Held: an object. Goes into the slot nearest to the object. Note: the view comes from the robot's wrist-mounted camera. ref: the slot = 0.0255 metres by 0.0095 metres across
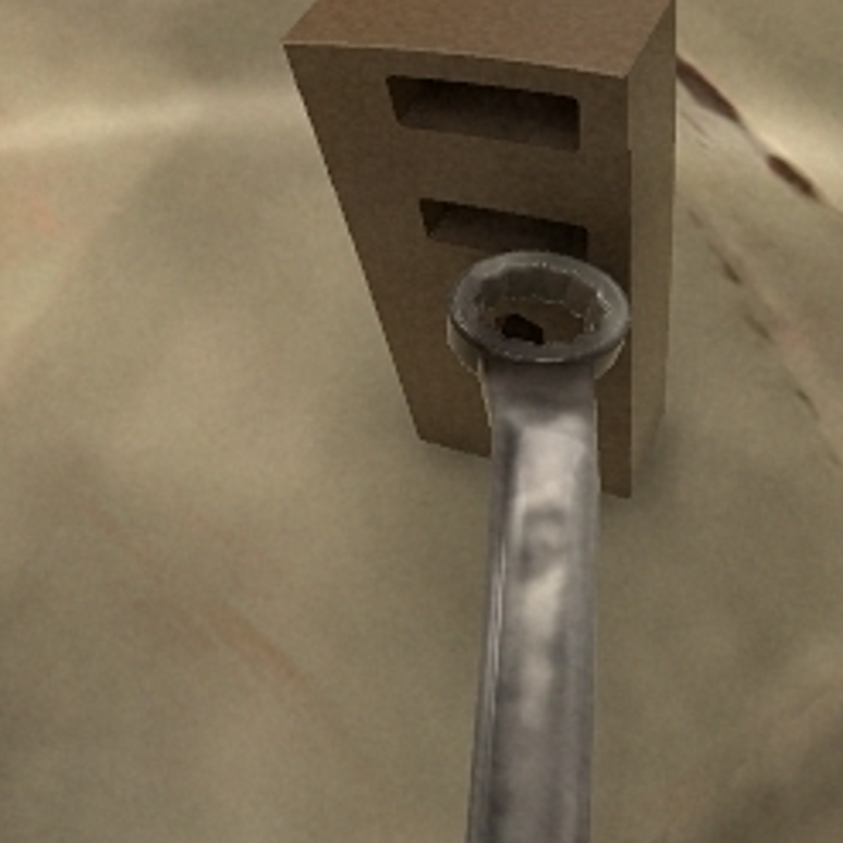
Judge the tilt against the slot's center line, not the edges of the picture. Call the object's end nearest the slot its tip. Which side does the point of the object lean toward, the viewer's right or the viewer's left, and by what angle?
The viewer's left, 19°

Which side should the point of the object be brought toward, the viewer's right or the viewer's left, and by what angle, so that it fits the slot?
The viewer's right, 19°

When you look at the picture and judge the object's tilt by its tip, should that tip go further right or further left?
The tip should go further right.

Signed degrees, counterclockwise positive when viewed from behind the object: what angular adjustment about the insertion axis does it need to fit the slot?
+10

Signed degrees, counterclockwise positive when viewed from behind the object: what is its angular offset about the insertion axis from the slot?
-10

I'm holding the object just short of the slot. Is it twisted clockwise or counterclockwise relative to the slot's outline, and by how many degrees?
Clockwise, 10 degrees.

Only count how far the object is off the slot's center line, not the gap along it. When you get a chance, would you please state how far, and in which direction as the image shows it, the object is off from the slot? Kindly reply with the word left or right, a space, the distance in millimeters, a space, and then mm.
right 6.3 mm

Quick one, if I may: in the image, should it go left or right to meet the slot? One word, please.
left

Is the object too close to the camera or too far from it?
Too close
